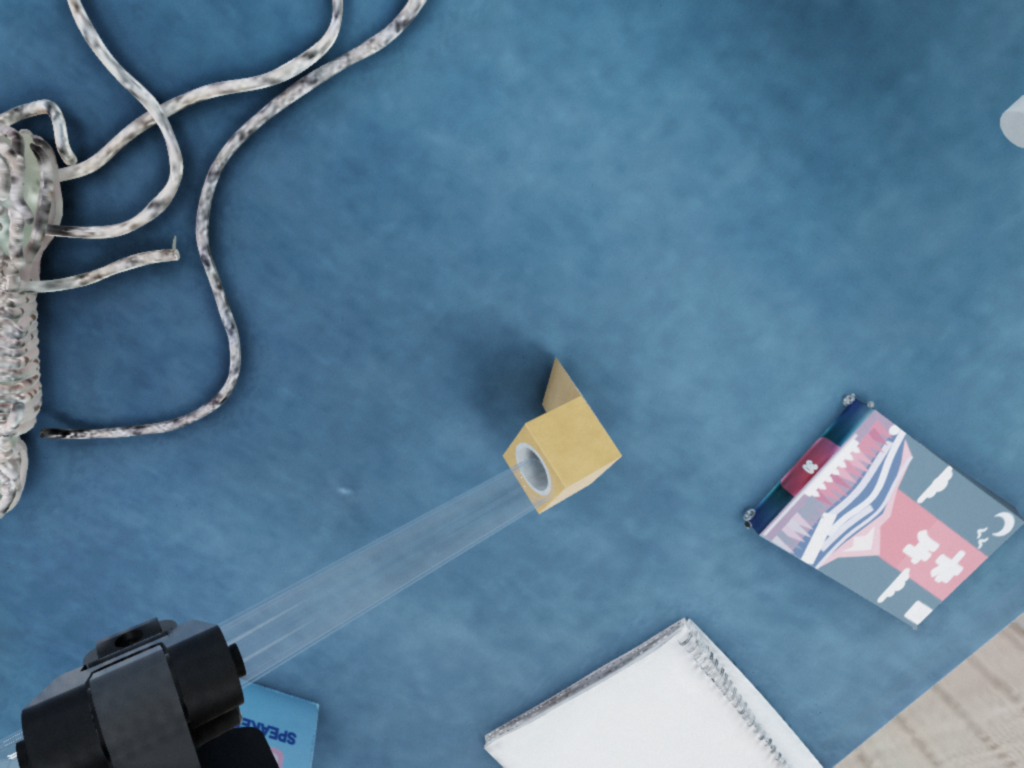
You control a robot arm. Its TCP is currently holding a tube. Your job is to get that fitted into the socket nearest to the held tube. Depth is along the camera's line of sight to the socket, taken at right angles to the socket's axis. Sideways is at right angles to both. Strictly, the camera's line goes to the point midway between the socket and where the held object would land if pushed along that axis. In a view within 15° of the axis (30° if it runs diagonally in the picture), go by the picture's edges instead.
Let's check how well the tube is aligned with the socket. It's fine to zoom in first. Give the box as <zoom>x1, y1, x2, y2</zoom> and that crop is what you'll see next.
<zoom>420, 380, 670, 630</zoom>
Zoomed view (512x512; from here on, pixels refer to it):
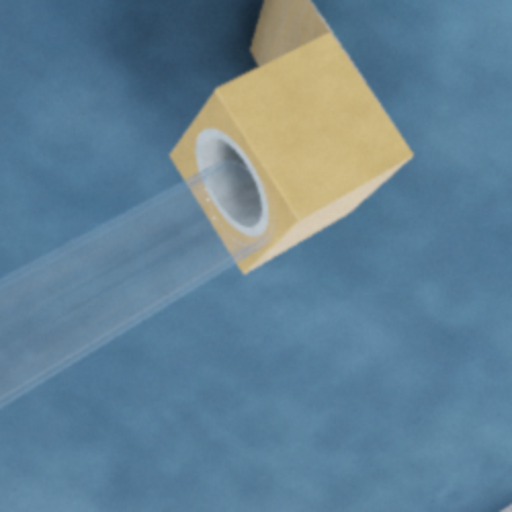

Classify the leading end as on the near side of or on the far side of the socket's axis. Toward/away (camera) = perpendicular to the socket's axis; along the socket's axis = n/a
near side

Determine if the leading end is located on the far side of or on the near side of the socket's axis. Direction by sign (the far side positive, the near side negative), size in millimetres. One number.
-9.0

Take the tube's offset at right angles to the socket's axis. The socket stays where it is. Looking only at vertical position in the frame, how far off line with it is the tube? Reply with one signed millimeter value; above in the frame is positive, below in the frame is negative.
-4.9 mm

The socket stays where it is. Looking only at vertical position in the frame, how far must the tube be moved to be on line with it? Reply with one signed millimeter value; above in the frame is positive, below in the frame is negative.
+4.9 mm

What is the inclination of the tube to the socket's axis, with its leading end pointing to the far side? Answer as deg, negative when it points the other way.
14

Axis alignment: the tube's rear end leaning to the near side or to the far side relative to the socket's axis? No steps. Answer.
near side

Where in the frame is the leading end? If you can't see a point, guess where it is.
(241, 203)

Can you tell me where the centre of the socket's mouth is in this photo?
(231, 182)

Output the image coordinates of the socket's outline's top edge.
(207, 139)

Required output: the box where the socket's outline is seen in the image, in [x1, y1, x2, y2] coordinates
[201, 137, 261, 227]

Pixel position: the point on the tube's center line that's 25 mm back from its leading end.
(155, 253)

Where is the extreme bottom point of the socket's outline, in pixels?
(254, 226)

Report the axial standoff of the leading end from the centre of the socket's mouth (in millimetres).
4.7 mm

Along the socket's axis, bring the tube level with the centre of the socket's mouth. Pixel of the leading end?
(259, 193)

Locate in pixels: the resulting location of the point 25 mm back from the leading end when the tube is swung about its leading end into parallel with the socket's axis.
(141, 258)
